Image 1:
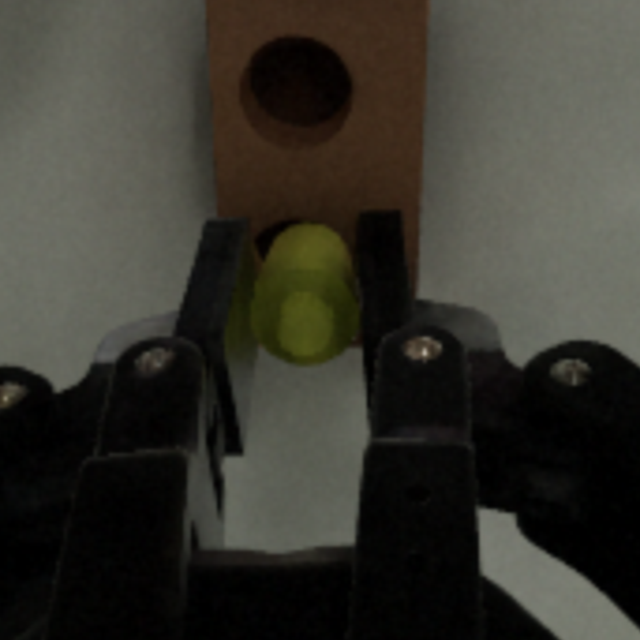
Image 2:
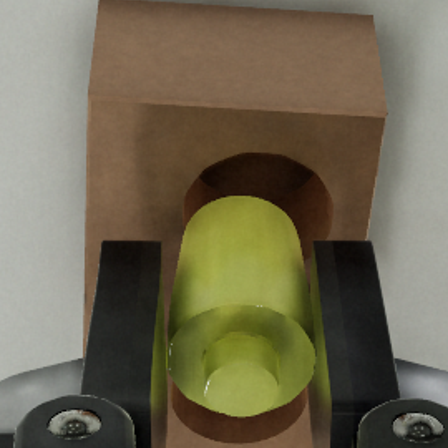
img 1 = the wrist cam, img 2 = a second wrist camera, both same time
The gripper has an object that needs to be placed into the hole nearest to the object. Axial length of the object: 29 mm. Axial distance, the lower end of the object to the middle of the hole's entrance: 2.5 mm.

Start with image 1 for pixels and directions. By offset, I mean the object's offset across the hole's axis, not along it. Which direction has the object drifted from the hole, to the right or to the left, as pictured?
It has drifted to the right.
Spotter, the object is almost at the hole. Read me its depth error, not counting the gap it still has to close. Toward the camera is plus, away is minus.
+2.9 mm
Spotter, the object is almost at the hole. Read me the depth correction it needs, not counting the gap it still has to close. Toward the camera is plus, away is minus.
-2.9 mm
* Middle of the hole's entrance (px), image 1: [298, 269]
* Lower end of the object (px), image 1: [309, 261]
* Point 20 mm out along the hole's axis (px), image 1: [292, 313]
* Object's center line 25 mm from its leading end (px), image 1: [304, 321]
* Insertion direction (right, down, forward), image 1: [0.00, -0.43, 0.90]
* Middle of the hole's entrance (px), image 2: [257, 214]
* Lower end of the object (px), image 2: [240, 241]
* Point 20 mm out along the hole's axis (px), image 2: [261, 314]
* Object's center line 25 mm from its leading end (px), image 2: [241, 368]
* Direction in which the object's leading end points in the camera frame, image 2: [-0.02, -0.62, 0.79]
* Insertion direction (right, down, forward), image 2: [-0.02, -0.63, 0.78]
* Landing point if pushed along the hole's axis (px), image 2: [240, 229]
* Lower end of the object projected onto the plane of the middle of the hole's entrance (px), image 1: [310, 256]
